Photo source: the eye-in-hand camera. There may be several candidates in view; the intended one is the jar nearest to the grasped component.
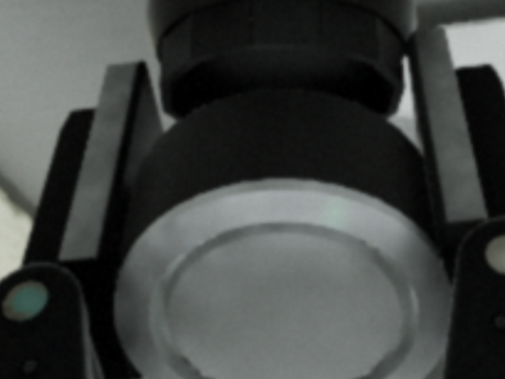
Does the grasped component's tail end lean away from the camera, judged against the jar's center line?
No

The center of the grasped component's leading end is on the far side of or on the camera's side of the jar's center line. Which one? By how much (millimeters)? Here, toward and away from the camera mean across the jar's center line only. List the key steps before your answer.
Leading end at [283, 208], jar at [281, 99]
Gap along the axis ≈ 14.6 mm
Pushed straight on, it lands at [282, 104]
Its miss has a component of 4.7 px away from the camera
Scale that way ≈ 2.84 px/mm
Offset = 4.7 / 2.84 = 1.7 mm
Final answer: Far side, 1.7 mm

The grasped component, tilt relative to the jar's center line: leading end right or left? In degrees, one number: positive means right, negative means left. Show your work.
Leading end at [283, 208]
10 mm back along its center line: [283, 271]
If it were straight, that would be at [284, 288]
The difference has a component of 0.6 px left
At about 7.83 px/mm, that's 0.6 / 7.83 = 0.1 mm
Its tail end leans asin(0.1 / 10) = 1° that way, so its leading end points right
Final answer: 1

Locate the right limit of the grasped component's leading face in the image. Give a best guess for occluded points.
[436, 207]

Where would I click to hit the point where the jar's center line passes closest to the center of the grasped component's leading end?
[282, 204]
